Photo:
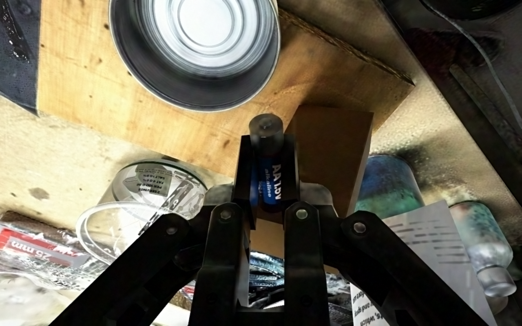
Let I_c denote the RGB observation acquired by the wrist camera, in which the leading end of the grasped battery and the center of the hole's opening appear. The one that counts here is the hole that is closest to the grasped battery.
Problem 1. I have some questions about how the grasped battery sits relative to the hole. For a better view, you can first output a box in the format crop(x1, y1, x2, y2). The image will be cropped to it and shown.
crop(230, 90, 380, 240)
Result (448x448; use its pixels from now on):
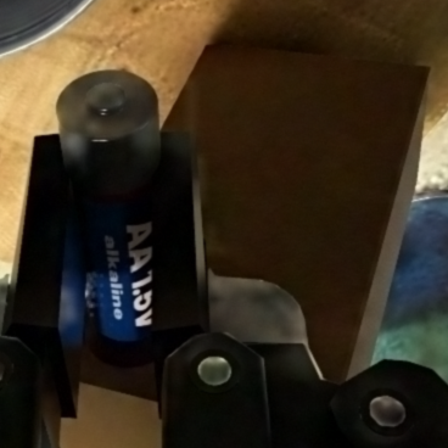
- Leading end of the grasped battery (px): [128, 309]
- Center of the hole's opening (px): [131, 329]
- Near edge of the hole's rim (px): [138, 366]
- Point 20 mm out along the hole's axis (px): [116, 251]
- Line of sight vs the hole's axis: 40°
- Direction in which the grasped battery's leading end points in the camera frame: [0.09, 0.64, 0.76]
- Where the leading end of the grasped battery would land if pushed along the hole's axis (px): [130, 321]
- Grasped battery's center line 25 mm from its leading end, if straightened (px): [108, 205]
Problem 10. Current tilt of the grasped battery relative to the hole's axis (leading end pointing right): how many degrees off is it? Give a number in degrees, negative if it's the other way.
-3
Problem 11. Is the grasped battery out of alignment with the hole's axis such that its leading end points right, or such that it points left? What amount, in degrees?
3° left
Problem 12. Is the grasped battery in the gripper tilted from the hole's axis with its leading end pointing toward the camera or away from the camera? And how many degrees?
6° away
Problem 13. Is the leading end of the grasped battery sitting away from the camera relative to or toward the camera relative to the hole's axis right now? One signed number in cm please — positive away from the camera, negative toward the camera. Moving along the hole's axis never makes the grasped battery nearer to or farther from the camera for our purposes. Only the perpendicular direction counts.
0.2
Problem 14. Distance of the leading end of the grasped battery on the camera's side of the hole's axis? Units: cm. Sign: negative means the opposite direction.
-0.2
